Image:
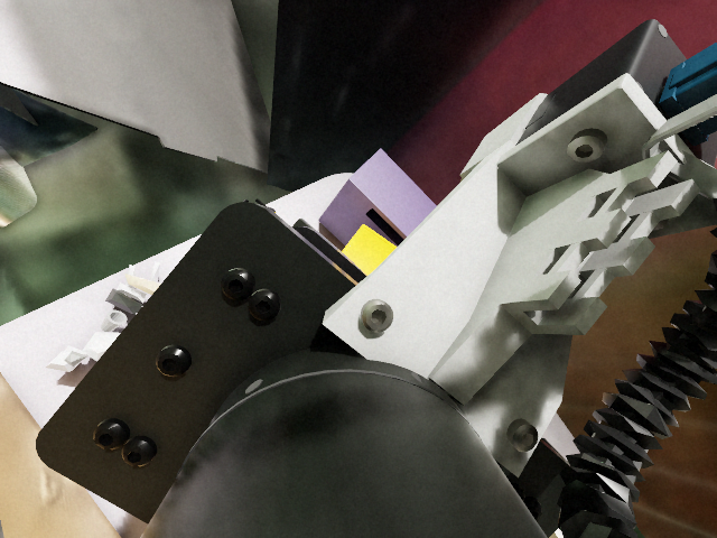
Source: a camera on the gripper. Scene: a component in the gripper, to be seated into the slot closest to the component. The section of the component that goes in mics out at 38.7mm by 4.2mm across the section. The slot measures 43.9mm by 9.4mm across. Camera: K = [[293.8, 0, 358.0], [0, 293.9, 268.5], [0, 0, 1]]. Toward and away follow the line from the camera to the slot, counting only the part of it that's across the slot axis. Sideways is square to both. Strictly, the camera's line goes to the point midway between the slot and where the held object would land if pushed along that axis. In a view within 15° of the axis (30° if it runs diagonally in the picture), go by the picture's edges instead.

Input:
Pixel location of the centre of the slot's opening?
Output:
(392, 234)
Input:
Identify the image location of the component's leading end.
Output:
(386, 241)
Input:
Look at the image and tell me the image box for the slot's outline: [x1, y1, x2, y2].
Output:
[365, 207, 419, 259]
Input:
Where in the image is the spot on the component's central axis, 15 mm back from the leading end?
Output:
(376, 257)
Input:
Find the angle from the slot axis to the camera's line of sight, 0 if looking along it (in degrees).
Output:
50
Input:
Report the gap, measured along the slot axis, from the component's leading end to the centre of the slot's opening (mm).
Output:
7.2
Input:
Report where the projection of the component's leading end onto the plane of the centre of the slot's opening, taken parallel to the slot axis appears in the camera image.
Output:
(392, 234)
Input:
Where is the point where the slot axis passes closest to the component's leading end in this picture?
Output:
(387, 241)
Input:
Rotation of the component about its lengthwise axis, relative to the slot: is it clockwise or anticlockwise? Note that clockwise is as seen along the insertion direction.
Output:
Anticlockwise
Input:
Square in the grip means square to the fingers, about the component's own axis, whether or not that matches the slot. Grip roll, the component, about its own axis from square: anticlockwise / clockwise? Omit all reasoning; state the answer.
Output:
Anticlockwise
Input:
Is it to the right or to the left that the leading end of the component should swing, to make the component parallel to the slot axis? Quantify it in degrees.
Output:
3° right
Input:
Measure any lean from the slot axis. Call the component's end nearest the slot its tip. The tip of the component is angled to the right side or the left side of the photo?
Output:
It is angled to the left side.
